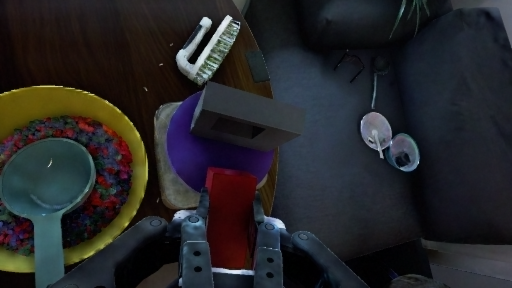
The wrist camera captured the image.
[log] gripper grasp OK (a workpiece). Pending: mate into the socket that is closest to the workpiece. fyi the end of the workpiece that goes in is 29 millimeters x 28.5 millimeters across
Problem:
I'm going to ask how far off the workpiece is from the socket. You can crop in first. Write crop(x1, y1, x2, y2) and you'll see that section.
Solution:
crop(130, 50, 330, 250)
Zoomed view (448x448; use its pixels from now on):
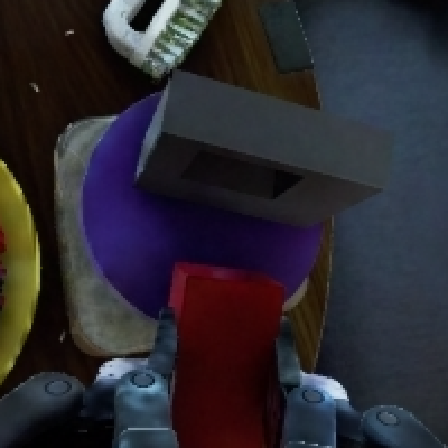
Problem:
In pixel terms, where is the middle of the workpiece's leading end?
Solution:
x=228, y=273
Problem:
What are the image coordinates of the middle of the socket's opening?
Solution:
x=239, y=177
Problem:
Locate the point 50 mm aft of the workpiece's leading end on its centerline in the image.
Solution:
x=202, y=436
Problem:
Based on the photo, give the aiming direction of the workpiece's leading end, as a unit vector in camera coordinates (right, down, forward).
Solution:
[0.15, -0.99, -0.02]
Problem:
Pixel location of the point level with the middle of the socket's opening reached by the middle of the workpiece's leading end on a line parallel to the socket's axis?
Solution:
x=245, y=178
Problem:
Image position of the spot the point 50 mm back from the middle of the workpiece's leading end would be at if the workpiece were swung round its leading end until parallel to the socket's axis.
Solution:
x=197, y=447
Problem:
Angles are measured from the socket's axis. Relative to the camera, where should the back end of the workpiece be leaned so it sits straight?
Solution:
Toward the camera
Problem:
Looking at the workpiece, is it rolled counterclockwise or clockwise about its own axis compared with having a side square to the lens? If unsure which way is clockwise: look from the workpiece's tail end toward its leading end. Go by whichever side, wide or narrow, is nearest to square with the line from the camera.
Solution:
Clockwise
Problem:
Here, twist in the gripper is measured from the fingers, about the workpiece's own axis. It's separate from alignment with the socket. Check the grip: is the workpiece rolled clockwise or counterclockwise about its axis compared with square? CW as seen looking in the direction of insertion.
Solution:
Clockwise
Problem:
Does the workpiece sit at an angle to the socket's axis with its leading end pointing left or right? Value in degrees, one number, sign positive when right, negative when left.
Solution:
-1
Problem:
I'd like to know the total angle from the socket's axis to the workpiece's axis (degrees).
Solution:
16°
